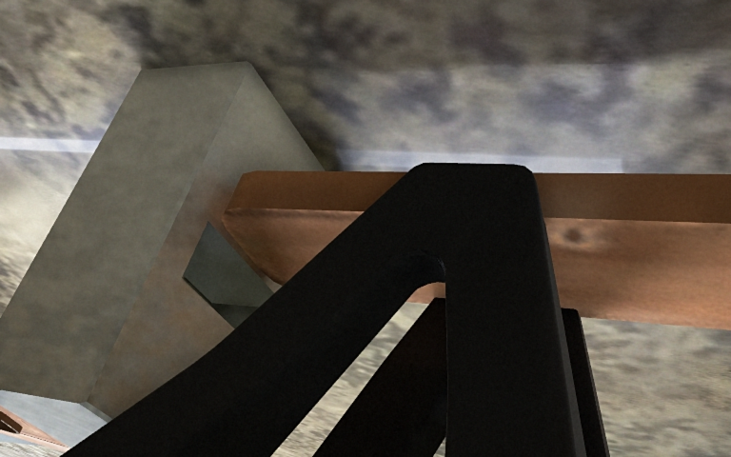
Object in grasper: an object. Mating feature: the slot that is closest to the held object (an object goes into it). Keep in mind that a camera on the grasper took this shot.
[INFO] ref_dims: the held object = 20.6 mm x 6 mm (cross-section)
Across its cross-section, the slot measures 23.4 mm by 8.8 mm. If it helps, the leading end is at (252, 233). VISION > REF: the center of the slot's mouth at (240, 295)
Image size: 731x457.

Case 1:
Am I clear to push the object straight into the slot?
No. Shift the object 8.6 mm down in the image and 1.7 mm toward the camera. Then guide it straight in.
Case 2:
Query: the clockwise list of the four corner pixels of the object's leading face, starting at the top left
(231, 178), (287, 250), (272, 284), (213, 214)
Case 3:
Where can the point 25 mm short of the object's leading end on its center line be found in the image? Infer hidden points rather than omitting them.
(414, 241)
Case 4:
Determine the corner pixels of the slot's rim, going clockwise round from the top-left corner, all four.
(208, 220), (289, 309), (269, 362), (181, 278)
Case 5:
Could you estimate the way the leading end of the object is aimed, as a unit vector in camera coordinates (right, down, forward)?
[-0.88, -0.04, 0.48]
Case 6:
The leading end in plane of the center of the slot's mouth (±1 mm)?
yes
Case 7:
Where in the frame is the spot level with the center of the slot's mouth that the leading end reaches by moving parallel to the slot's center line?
(251, 233)
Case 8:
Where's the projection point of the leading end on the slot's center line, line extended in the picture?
(241, 295)
